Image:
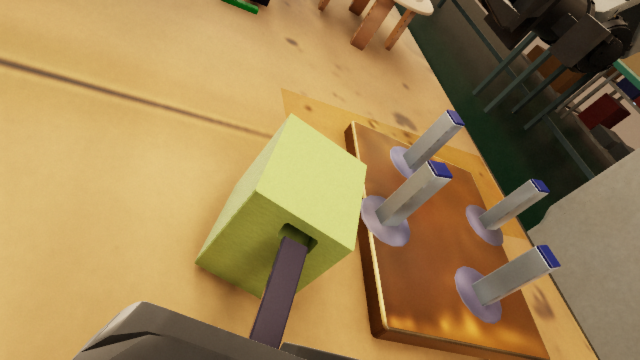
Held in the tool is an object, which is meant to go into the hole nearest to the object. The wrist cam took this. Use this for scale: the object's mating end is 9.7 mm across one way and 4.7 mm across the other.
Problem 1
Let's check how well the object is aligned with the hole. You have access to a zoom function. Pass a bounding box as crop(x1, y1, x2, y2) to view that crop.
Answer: crop(190, 150, 390, 350)
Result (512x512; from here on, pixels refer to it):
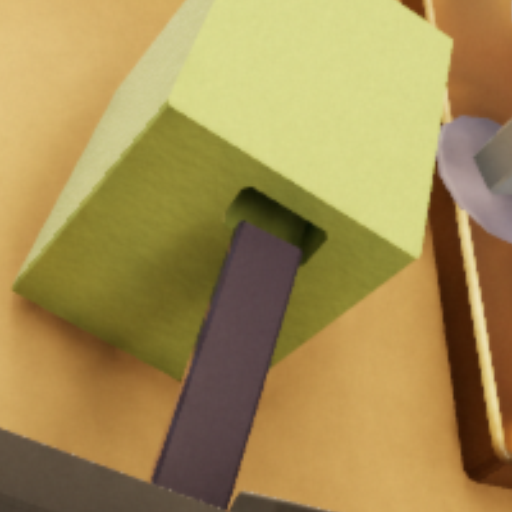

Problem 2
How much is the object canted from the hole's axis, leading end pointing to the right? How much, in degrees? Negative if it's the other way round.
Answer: 1

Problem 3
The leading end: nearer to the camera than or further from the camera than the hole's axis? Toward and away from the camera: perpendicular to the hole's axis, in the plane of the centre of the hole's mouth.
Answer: nearer

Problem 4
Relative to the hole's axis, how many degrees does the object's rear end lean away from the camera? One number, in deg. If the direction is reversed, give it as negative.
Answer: 12

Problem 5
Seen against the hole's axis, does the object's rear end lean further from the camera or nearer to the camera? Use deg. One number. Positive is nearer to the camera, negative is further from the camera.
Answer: -12

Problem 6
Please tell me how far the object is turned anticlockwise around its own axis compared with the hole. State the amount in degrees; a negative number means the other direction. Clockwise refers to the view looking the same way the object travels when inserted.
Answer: 3

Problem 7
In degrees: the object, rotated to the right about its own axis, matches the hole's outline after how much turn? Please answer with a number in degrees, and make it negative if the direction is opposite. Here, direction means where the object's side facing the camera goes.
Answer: 3

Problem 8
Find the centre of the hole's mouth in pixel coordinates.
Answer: (274, 227)

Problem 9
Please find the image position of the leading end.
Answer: (269, 238)

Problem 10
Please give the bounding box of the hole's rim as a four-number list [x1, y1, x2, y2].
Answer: [221, 188, 327, 265]

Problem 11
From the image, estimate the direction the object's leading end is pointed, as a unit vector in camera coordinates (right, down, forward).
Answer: [0.24, -0.76, 0.60]

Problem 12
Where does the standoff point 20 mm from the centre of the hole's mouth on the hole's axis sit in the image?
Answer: (235, 356)

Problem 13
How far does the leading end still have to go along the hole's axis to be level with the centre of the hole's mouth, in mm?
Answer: 3.8 mm

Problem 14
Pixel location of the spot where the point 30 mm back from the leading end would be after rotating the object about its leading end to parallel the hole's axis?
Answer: (203, 454)

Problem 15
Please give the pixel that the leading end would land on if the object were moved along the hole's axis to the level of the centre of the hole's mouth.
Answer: (276, 215)
